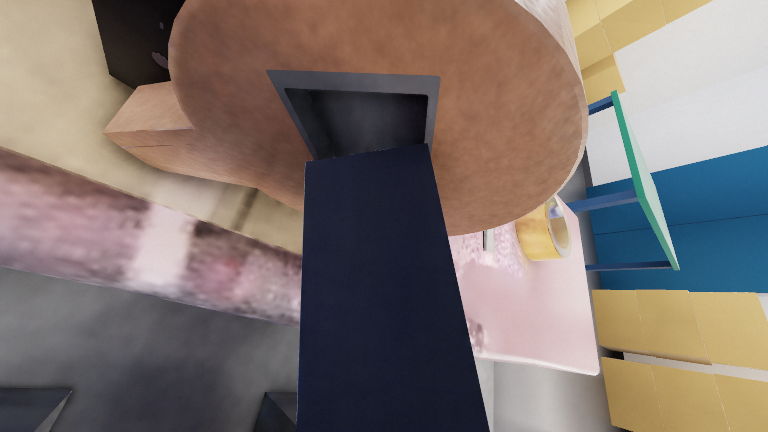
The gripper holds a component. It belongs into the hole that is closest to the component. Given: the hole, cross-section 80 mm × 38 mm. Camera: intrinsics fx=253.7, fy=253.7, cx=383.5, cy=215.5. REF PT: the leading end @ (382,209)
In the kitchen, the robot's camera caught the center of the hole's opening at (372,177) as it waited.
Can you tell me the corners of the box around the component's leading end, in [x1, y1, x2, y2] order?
[304, 141, 428, 243]

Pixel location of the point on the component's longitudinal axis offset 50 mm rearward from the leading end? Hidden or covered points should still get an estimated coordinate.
(396,346)

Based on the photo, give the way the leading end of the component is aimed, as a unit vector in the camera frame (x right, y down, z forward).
[-0.10, -0.91, 0.41]

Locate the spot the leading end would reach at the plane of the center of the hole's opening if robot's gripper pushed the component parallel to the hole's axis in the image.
(385,190)

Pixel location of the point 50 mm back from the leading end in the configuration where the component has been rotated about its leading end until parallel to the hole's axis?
(356,344)

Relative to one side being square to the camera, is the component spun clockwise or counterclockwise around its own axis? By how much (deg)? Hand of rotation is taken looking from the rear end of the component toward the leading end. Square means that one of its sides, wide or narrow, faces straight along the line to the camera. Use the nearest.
counterclockwise, 4°

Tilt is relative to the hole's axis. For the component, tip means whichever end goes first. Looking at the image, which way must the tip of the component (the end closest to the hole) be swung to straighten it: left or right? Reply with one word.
right

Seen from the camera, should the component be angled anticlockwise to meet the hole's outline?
No

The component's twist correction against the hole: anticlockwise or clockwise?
The twist correction is clockwise.

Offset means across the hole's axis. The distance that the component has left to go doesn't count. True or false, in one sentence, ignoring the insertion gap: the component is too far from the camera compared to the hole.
True, it is too far from the camera.

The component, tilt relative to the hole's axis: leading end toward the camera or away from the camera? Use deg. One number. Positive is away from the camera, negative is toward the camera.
3

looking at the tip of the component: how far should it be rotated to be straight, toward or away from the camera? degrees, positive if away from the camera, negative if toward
-3°
